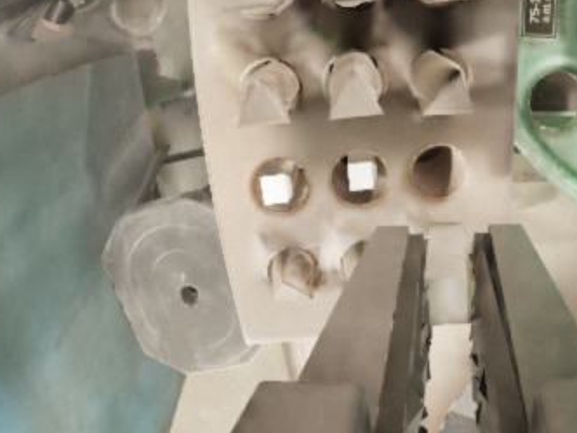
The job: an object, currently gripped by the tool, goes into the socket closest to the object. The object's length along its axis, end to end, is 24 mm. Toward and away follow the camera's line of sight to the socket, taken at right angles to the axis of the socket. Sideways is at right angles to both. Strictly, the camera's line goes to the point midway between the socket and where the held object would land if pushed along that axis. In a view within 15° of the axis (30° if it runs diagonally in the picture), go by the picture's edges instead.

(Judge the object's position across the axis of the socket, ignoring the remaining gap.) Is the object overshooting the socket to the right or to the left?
left
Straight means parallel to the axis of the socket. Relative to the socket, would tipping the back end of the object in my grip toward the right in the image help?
Yes
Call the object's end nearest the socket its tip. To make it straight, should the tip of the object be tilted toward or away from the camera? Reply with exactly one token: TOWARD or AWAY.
TOWARD
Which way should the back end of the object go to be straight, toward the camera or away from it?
Away from the camera, by 11°.
